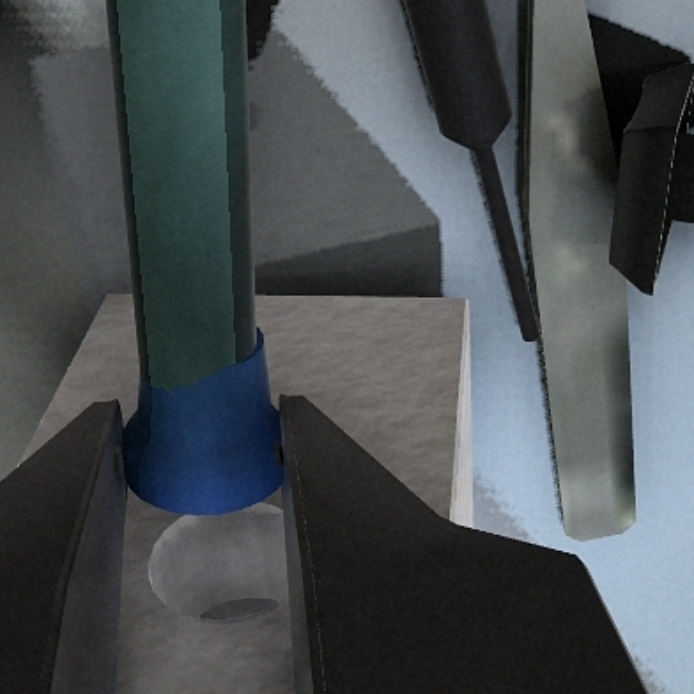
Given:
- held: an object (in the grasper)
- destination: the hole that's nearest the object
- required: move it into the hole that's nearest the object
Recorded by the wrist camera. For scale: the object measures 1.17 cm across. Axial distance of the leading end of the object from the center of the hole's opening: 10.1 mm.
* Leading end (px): (207, 470)
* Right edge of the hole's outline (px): (310, 541)
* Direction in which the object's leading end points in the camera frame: [0.00, 0.87, 0.49]
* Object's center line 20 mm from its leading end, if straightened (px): (166, 225)
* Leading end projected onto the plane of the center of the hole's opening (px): (224, 573)

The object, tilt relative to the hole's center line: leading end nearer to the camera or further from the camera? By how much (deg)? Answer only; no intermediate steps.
Nearer, 1°

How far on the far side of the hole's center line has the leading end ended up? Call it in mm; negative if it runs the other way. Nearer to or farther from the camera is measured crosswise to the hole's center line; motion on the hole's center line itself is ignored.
-2

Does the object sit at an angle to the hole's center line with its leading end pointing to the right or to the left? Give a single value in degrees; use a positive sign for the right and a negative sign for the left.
-5

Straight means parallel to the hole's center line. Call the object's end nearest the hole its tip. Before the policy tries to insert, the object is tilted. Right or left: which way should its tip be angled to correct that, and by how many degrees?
Right, 5 degrees
